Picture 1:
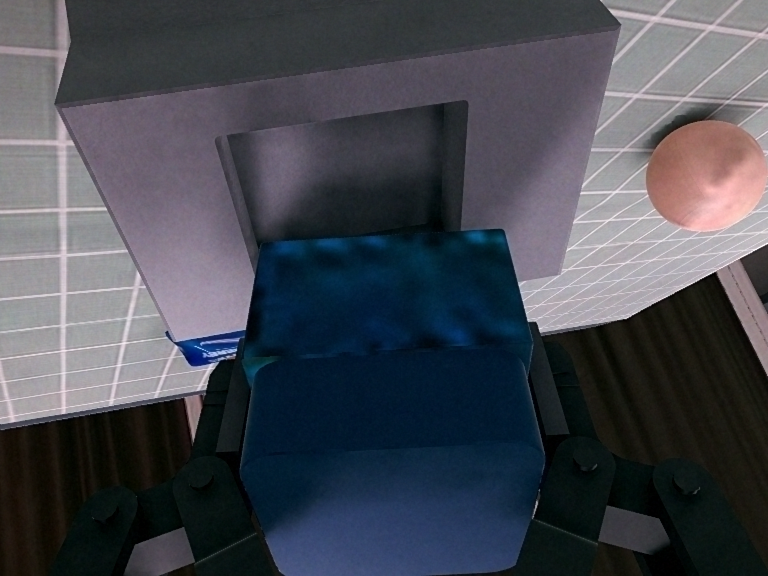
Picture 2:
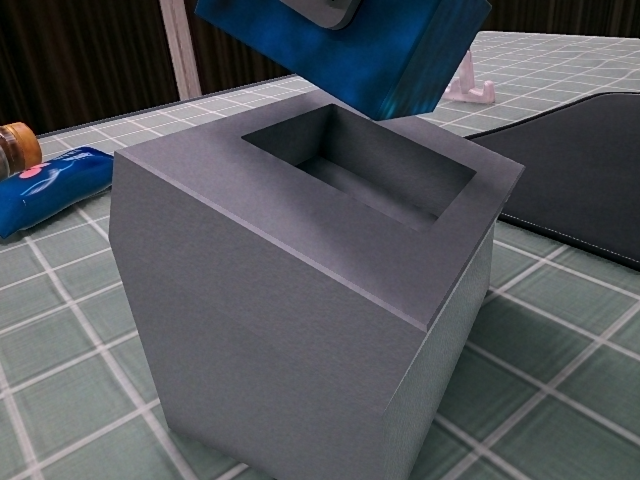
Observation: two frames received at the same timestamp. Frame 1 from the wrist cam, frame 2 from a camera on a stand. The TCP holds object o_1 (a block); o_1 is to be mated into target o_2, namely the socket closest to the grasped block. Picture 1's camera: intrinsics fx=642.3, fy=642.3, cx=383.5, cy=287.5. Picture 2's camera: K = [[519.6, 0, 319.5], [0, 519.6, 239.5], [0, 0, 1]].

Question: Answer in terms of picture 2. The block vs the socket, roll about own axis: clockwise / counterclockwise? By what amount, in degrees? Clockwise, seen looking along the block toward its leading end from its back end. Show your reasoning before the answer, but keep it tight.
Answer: Across its leading end, its midline runs from [251, 24] to [409, 116]
Matched to the socket, that would run from [251, 24] to [409, 116]
So it's rolled about 0°
=> 0 degrees

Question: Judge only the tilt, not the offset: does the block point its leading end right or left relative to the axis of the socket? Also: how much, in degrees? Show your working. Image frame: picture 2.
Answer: Leading end at [327, 68]
10 mm back along its center line: [340, 38]
If it were straight, that would be at [336, 37]
The difference has a component of 4.5 px right
At about 3.21 px/mm, that's 4.5 / 3.21 = 1.4 mm
Its back end leans asin(1.4 / 10) = 8° that way, so its leading end points left
=> left, 8 degrees

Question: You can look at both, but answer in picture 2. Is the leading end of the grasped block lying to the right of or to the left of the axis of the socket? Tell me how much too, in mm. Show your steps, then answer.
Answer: Leading end at [327, 68], socket at [369, 156]
Gap along the axis ≈ 22.4 mm
Pushed straight in, it lands at [308, 132]
Its miss has a component of 65.2 px left
Scale that way ≈ 2.92 px/mm
Offset = 65.2 / 2.92 = 22.3 mm
=> left, 22.3 mm

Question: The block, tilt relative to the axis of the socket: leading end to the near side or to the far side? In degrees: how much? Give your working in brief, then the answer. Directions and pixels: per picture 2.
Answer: Leading end at [327, 68]
10 mm back along its center line: [340, 38]
If it were straight, that would be at [336, 37]
The difference has a component of 0.8 px to the far side
At about 0.72 px/mm, that's 0.8 / 0.72 = 1.1 mm
Its back end leans asin(1.1 / 10) = 6° that way, so its leading end points to the near side
=> near side, 6 degrees

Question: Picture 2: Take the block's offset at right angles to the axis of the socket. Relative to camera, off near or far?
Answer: Far

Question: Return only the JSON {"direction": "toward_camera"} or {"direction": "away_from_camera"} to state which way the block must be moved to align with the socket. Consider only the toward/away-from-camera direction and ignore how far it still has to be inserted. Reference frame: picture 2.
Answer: {"direction": "toward_camera"}

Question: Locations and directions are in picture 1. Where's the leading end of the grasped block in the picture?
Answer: [387, 318]

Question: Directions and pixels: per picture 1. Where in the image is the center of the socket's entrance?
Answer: [353, 213]

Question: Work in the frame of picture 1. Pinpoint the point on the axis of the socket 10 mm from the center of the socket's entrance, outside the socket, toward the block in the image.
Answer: [359, 237]

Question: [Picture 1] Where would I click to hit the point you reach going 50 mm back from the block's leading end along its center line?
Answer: [394, 475]

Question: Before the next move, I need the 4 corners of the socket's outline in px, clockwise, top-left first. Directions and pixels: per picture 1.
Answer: [213, 136], [468, 99], [458, 270], [262, 303]

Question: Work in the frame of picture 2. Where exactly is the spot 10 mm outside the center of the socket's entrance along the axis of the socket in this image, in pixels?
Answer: [379, 129]

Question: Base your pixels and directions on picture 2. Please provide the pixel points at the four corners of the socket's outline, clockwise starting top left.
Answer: [238, 137], [332, 102], [477, 171], [424, 234]

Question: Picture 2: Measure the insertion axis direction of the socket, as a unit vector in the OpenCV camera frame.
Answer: [-0.27, 0.80, 0.54]

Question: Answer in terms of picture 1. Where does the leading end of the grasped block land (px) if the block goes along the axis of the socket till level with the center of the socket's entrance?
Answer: [374, 263]

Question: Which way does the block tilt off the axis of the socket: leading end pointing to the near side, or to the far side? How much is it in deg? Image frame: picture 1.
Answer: far side, 6 degrees

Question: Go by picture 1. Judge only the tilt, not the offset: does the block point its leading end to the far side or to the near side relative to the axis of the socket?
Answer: far side
